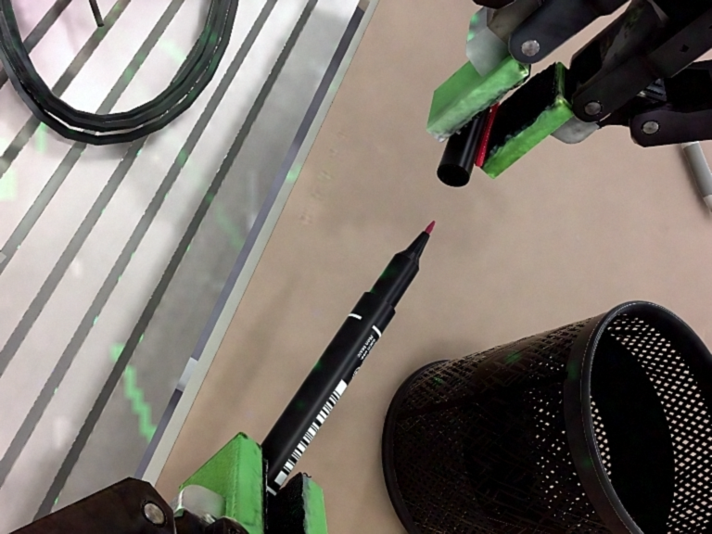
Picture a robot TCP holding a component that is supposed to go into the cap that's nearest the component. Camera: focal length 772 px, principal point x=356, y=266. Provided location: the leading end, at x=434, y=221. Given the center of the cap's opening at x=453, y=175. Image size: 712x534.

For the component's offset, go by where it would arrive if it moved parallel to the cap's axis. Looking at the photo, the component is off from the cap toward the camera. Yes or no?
Yes
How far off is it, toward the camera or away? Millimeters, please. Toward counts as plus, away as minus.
+5.7 mm
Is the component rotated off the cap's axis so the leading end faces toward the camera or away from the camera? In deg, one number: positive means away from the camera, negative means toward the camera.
-12
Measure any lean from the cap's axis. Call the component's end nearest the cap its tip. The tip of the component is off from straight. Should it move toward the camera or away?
away
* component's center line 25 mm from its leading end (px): x=390, y=286
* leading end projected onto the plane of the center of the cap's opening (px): x=454, y=163
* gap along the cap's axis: 24.0 mm
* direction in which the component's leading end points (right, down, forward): [0.54, -0.78, 0.32]
